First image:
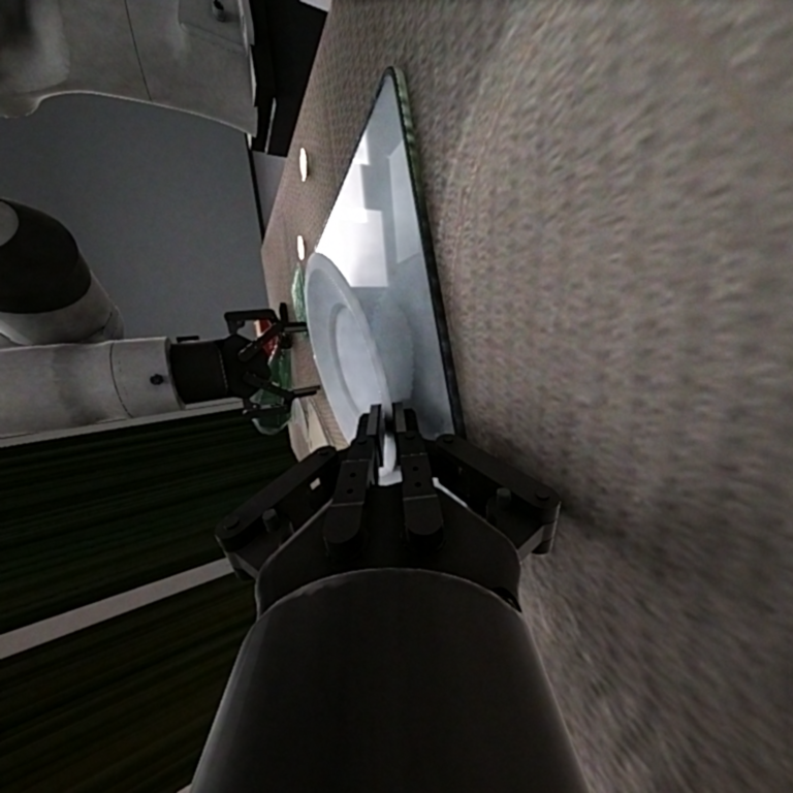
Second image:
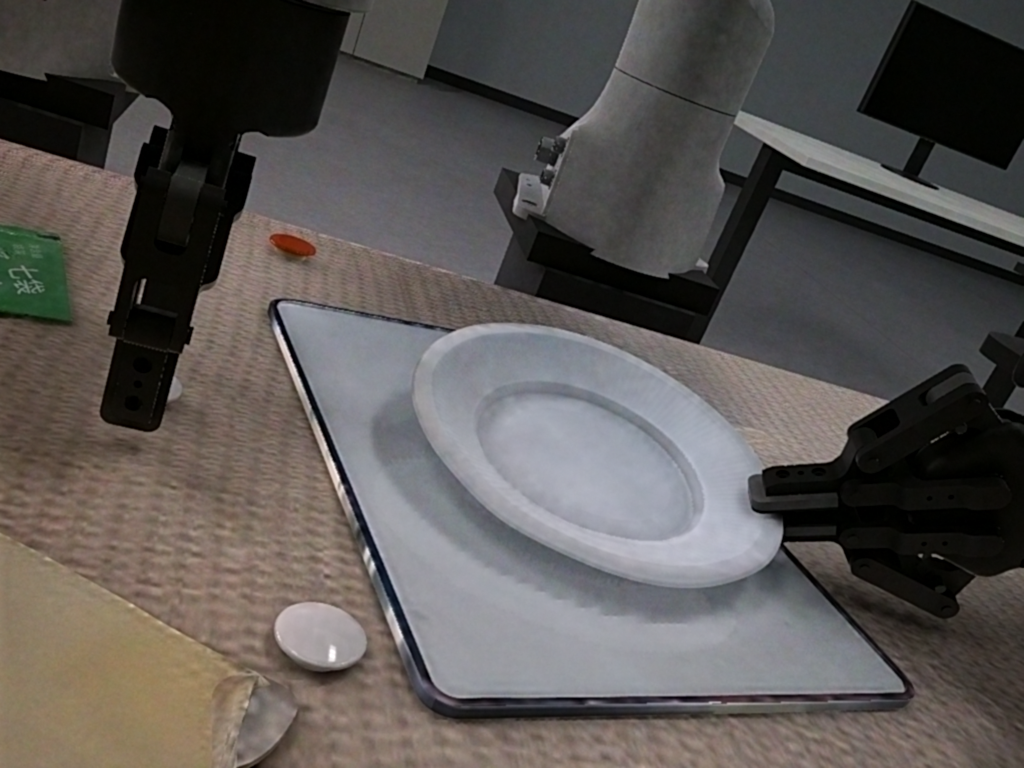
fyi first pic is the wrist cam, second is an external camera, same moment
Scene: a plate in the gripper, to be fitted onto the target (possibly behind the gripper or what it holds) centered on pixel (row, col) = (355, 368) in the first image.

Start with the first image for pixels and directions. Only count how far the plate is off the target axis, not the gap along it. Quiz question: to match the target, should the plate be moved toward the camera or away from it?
Away from it

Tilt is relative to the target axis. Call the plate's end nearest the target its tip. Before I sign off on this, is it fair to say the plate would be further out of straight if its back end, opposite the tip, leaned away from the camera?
Yes

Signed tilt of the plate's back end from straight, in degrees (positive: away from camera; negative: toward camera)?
+1.8°

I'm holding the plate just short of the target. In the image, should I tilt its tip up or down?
Down

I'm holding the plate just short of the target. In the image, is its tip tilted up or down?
Up

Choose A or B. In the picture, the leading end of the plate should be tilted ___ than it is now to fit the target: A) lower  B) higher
A

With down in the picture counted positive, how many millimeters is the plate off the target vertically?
12 mm

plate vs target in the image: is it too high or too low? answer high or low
low
